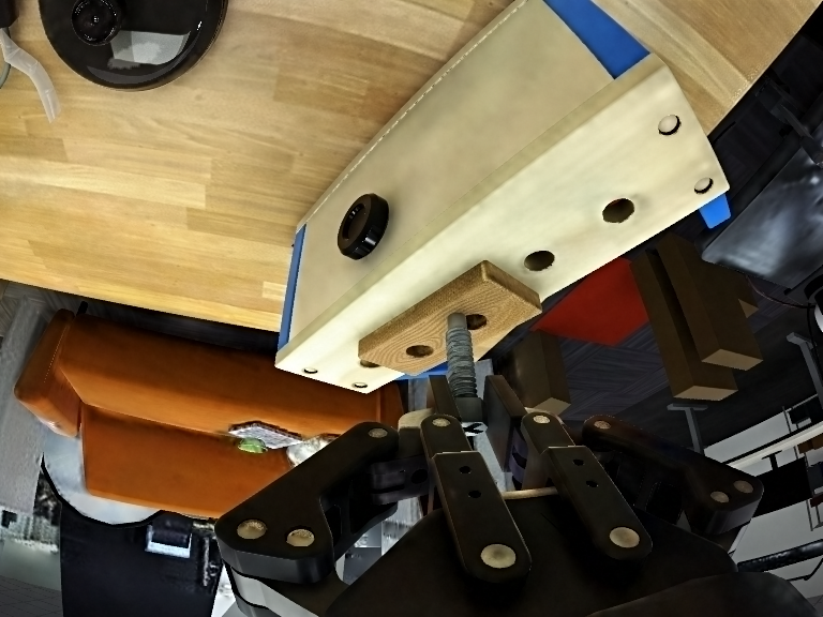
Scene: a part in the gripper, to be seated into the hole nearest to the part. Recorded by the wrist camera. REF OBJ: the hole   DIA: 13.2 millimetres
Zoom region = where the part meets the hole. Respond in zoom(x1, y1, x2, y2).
zoom(390, 270, 500, 380)
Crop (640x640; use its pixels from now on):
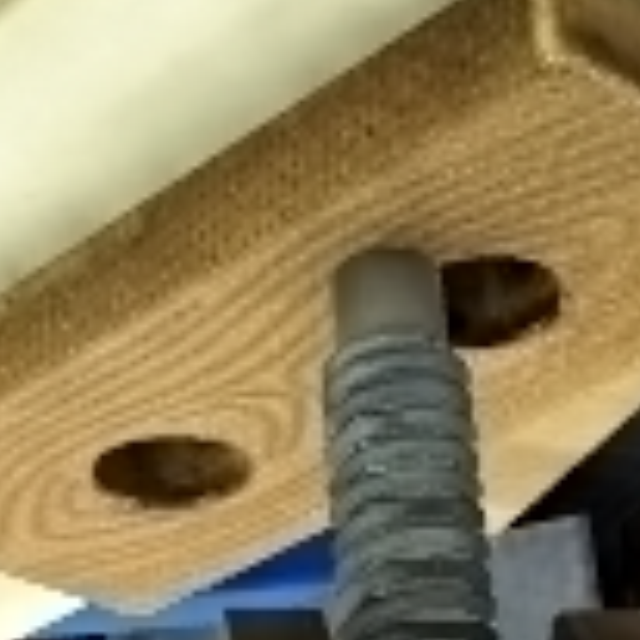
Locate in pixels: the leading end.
[384, 274]
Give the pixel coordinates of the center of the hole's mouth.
[480, 303]
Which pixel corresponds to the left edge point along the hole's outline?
[396, 313]
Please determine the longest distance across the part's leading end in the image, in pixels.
111
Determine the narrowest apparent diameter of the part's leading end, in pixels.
62
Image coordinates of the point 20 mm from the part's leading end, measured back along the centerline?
[406, 503]
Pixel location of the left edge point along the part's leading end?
[329, 280]
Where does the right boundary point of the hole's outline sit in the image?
[563, 294]
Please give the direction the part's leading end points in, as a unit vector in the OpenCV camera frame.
[-0.02, -0.81, 0.58]
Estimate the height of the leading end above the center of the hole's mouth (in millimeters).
0.4
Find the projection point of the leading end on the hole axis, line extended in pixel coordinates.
[480, 308]
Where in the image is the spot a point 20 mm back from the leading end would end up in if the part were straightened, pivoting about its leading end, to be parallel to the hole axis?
[407, 509]
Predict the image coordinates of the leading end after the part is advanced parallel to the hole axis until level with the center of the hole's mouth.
[384, 269]
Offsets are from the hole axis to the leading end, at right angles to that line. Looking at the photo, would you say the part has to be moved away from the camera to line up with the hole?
Yes
